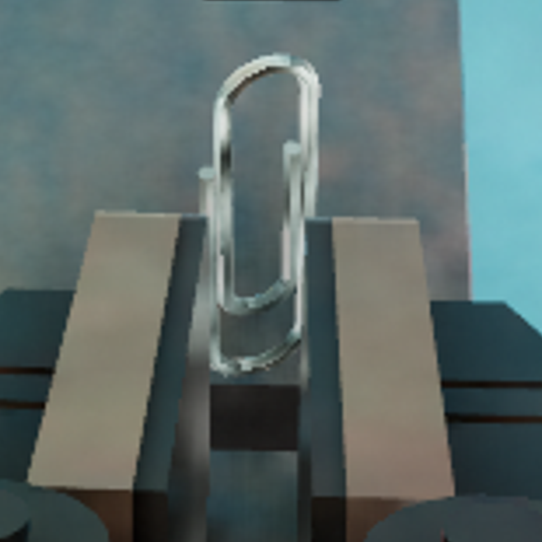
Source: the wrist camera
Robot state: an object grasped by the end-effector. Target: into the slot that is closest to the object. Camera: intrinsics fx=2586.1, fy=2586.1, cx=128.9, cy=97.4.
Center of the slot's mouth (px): x=257, y=417
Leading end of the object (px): x=257, y=369
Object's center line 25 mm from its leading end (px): x=258, y=99
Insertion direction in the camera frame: [0.04, 0.70, 0.71]
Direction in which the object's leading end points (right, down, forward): [0.03, 0.70, 0.72]
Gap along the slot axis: 2.2 mm
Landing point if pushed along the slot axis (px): x=258, y=390
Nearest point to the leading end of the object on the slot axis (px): x=257, y=396

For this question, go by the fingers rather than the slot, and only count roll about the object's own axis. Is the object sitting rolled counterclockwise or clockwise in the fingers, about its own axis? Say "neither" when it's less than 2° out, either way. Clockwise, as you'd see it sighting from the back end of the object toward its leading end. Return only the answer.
Counterclockwise

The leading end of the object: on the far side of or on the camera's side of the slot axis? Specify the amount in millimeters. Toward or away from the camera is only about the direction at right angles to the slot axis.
Far side, 2.2 mm

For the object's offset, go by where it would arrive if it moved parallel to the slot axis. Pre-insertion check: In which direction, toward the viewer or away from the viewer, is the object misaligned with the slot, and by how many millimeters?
Away from the viewer, 2.2 mm

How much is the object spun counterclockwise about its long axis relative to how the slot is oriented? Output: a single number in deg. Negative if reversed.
+23

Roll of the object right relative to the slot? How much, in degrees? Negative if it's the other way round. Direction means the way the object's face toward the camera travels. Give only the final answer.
+23
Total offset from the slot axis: 2.2 mm
